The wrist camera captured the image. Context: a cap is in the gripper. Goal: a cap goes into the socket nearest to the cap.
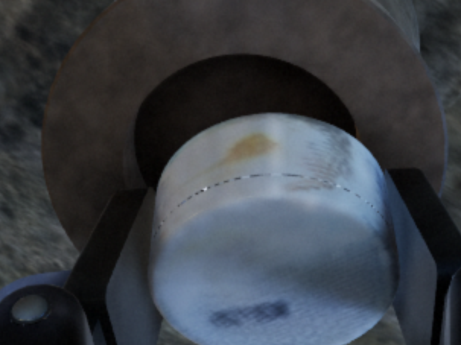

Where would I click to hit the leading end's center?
(272,208)

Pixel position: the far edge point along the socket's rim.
(241,271)

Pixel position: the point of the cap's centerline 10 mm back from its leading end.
(273,249)

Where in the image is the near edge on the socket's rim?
(245,53)

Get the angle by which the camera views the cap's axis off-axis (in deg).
42.3

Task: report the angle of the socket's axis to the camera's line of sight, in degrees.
26.2

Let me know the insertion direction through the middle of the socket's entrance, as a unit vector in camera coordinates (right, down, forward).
[-0.08, -0.52, 0.85]

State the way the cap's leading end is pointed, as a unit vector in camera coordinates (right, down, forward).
[-0.07, -0.70, 0.71]

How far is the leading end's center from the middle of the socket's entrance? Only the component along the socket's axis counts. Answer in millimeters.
4.9 mm

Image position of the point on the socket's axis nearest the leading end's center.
(241,184)

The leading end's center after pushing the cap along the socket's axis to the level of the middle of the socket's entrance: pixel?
(272,195)

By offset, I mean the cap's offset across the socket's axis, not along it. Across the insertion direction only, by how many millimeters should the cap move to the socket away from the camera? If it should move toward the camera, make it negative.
-4.7 mm

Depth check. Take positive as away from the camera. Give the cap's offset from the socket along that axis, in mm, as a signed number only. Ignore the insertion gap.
+4.7

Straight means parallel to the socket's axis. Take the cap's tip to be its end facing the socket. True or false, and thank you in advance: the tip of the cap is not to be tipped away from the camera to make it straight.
False

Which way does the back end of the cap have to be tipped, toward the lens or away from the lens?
Toward the lens
